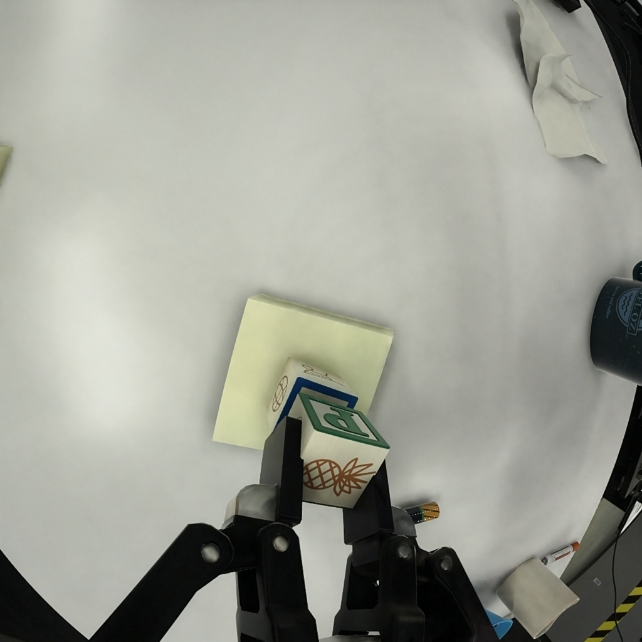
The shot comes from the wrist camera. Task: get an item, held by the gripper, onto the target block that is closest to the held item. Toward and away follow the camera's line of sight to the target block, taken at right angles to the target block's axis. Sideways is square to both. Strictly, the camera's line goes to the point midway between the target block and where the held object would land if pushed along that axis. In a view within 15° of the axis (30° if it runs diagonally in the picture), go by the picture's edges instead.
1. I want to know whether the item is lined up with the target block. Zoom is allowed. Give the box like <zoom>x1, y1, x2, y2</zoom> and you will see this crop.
<zoom>260, 360, 410, 510</zoom>
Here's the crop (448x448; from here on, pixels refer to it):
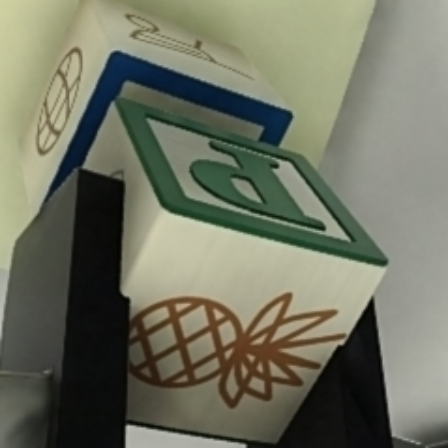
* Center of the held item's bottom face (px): [169, 216]
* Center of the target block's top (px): [165, 172]
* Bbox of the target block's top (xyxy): [32, 48, 297, 278]
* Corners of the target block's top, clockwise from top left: [112, 48], [297, 112], [212, 278], [32, 229]
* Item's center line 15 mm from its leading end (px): [196, 274]
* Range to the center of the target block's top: 14.1 cm
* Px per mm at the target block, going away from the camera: 6.0
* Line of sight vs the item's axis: 33°
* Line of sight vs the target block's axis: 30°
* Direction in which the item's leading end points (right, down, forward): [-0.24, -0.19, 0.95]
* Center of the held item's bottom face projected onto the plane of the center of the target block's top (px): [159, 194]
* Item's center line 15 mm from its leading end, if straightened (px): [195, 274]
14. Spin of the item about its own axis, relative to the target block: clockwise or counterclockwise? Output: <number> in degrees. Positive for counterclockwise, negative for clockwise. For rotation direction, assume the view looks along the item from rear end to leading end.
0
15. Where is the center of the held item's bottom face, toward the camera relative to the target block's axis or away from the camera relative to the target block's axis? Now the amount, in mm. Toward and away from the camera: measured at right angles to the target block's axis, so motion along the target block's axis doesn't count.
3.0 mm away
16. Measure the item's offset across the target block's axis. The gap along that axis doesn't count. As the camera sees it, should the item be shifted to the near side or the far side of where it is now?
the near side
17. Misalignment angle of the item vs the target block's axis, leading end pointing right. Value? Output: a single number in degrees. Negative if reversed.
0
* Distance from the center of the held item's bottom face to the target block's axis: 3.8 mm
